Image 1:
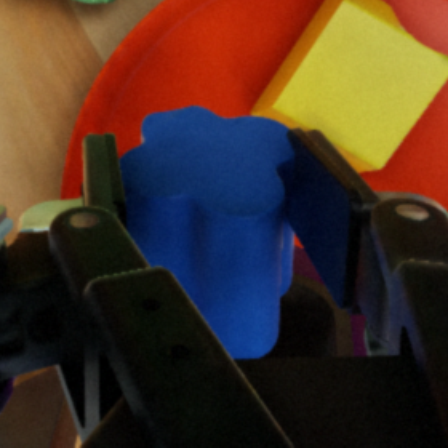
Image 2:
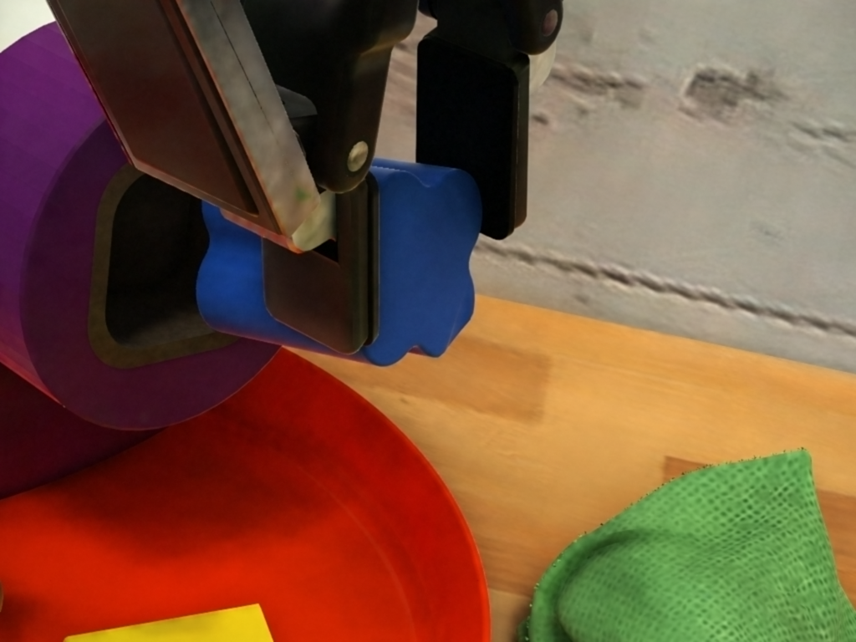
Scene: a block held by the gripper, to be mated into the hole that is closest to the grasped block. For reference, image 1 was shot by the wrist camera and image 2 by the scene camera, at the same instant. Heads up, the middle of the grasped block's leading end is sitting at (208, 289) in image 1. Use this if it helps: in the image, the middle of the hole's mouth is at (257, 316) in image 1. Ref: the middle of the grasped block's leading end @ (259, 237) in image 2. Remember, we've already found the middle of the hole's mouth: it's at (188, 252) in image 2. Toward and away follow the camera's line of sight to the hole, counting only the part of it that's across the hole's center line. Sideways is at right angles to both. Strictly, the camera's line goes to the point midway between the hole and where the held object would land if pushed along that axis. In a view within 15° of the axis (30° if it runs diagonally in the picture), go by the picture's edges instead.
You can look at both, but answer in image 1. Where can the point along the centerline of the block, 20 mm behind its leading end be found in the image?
(208, 224)
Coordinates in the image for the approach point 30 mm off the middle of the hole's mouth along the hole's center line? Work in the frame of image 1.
(284, 209)
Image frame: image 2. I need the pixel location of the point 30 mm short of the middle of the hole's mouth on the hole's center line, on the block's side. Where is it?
(287, 310)
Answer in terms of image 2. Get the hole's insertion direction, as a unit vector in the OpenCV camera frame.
[-0.68, -0.37, 0.64]
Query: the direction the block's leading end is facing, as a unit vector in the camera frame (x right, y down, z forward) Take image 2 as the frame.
[-0.80, -0.16, 0.58]
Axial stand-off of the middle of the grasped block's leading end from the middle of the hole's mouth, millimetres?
6 mm
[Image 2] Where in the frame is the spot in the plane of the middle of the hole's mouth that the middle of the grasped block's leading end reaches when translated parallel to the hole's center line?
(241, 227)
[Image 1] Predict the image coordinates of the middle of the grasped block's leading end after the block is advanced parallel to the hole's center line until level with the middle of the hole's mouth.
(204, 309)
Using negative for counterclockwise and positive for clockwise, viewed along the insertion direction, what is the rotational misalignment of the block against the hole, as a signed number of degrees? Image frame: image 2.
+7.9°
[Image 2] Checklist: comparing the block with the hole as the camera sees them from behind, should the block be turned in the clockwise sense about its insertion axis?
No
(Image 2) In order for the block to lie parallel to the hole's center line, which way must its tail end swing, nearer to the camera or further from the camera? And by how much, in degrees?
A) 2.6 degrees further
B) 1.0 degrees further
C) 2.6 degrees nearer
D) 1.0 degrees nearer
C
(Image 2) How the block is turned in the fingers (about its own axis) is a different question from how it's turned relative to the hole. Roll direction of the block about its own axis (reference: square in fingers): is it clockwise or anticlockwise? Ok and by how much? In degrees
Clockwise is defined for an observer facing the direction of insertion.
25.6 degrees clockwise
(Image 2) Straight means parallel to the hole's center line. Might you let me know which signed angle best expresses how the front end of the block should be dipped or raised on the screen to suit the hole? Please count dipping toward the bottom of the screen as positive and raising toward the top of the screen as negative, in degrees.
-14.3°
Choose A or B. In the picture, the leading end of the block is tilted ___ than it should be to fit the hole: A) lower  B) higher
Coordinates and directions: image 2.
A
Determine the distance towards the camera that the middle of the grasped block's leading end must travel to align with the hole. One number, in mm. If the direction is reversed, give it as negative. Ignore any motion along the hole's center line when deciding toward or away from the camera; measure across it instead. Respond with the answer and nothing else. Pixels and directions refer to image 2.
+9
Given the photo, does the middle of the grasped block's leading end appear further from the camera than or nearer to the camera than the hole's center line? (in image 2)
Further
